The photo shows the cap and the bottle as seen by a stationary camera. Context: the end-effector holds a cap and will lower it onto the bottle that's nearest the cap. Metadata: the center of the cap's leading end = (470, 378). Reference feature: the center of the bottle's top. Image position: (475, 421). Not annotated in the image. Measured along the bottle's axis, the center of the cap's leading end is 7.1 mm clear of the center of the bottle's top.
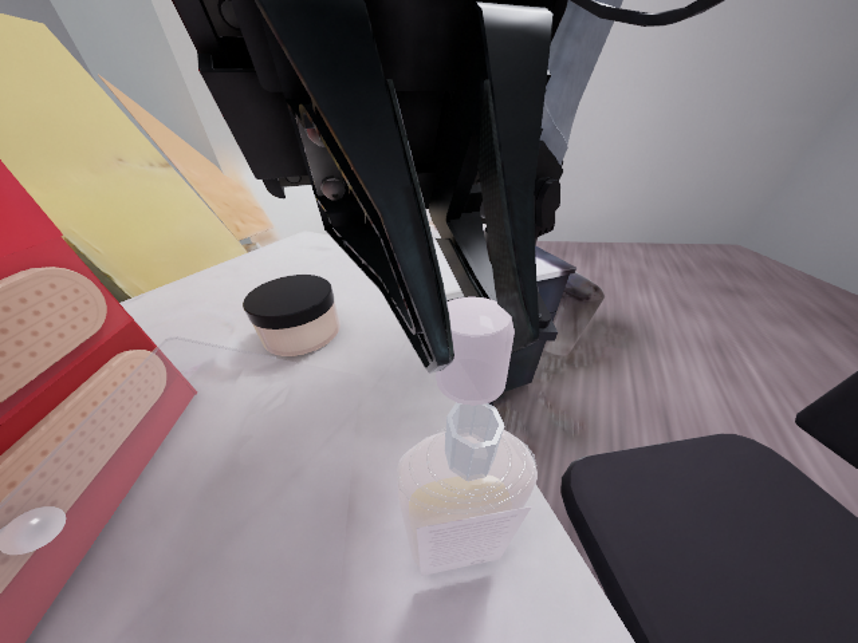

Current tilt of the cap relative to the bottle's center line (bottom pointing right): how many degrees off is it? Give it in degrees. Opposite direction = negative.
4
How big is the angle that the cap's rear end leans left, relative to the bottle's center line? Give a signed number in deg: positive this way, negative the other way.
4
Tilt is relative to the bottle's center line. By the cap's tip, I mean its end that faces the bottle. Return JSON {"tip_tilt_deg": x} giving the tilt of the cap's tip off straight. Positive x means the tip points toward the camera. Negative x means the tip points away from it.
{"tip_tilt_deg": 4}
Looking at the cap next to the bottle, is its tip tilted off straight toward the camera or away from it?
Its tip is tilted off toward the camera.
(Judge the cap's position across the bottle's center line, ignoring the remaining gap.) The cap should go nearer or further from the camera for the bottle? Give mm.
Nearer, 9.7 mm.
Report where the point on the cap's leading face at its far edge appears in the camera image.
(474, 356)
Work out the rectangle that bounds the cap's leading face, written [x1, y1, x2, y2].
[436, 355, 505, 405]
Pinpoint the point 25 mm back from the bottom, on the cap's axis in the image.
(473, 307)
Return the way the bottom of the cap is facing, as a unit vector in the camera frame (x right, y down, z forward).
[0.05, 0.84, 0.53]
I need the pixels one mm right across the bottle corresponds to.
3.5
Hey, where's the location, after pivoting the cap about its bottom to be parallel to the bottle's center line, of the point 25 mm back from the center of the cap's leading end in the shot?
(479, 311)
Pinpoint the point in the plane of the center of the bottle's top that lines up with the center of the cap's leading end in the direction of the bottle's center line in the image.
(468, 392)
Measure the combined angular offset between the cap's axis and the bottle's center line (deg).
5°
